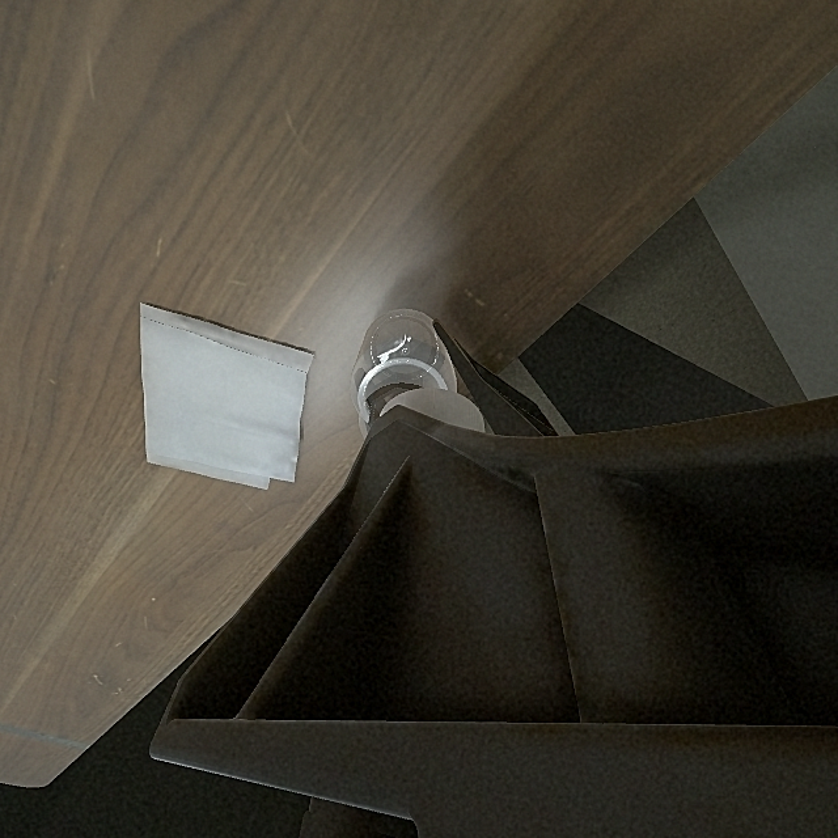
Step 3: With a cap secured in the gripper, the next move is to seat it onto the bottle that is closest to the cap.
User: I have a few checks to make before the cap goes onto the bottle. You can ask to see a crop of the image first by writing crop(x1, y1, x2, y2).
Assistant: crop(320, 340, 510, 530)
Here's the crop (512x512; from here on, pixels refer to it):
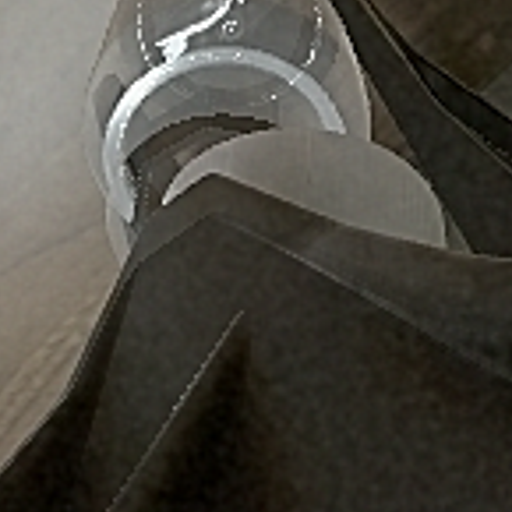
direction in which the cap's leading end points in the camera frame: [0.06, -0.70, 0.71]
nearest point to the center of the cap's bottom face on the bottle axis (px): [223, 239]
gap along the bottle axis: 7.1 mm
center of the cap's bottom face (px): [300, 236]
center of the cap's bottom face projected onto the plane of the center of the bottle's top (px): [297, 208]

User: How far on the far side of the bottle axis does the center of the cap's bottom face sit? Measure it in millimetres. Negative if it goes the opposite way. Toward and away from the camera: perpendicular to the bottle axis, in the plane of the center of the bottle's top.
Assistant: 0.0

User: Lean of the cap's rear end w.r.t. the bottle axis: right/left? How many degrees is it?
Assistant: 5.2 deg left

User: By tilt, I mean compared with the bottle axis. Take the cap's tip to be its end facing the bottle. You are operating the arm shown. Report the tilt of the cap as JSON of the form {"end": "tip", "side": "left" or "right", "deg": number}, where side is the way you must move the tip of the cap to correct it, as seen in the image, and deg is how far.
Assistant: {"end": "tip", "side": "left", "deg": 5.2}

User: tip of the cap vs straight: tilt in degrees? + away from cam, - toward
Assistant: -14.3°

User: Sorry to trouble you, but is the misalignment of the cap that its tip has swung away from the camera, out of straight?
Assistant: No
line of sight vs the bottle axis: 30.4 deg
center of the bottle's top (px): [224, 211]
